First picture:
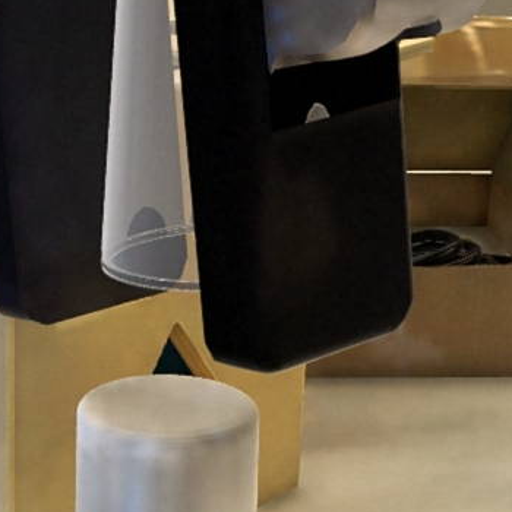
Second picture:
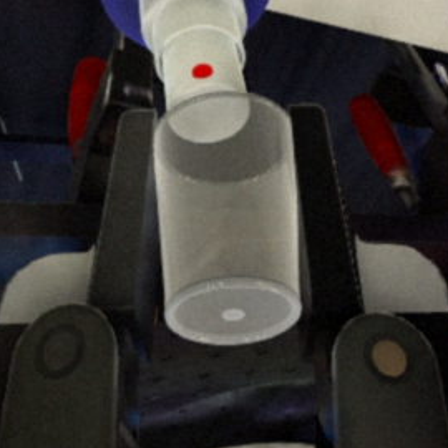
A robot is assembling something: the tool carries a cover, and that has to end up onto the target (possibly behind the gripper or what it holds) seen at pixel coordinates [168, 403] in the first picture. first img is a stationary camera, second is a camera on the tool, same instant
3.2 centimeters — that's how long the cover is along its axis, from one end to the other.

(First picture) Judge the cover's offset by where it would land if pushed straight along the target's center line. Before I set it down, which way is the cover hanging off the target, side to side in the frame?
Right
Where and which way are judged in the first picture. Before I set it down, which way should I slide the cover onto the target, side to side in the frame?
Left
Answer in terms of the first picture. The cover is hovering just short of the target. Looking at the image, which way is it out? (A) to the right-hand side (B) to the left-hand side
A
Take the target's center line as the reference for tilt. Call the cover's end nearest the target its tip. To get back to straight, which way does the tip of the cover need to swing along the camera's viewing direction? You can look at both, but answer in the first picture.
Away from the camera
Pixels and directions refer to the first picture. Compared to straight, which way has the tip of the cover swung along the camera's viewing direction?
Toward the camera
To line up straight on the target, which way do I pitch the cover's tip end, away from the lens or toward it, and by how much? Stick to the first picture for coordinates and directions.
Away from the lens, 4°
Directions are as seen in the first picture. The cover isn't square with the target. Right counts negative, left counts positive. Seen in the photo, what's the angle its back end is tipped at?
5°
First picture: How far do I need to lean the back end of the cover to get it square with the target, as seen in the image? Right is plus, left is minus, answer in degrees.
5°
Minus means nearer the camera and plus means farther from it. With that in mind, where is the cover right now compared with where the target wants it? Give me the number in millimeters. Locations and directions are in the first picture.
+4.1 mm
